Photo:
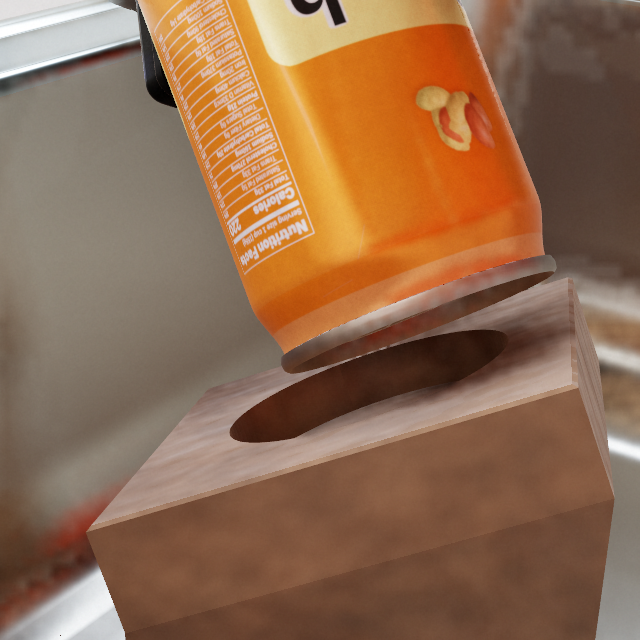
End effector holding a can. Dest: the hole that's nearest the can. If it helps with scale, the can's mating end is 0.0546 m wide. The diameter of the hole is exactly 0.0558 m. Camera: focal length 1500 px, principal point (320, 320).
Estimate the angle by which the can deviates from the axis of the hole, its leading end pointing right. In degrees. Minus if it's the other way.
2
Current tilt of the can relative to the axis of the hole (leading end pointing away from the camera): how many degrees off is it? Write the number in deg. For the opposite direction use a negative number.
-14
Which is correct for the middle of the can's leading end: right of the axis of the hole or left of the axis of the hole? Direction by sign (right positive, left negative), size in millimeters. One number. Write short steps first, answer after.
Leading end at (421, 323), hole at (367, 383)
Gap along the axis ≈ 9.4 mm
Pushed straight in, it lands at (437, 371)
Its miss has a component of 69.9 px right
Scale that way ≈ 5.36 px/mm
Offset = 69.9 / 5.36 = 13.0 mm
Answer: 13.0
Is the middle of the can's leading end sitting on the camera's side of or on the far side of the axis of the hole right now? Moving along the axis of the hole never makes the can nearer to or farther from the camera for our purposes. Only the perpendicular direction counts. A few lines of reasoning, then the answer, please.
Leading end at (421, 323), hole at (367, 383)
Gap along the axis ≈ 9.4 mm
Pushed straight in, it lands at (437, 371)
Its miss has a component of 11.1 px towards the camera
Scale that way ≈ 1.12 px/mm
Offset = 11.1 / 1.12 = 9.9 mm
Answer: camera's side
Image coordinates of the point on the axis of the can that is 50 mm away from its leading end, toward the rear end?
(325, 72)
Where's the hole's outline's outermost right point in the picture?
(507, 335)
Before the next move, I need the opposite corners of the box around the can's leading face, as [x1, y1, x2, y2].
[285, 269, 557, 375]
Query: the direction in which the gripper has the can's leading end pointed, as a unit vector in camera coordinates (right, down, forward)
[0.35, 0.93, -0.10]
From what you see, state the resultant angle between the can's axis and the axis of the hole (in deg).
15°
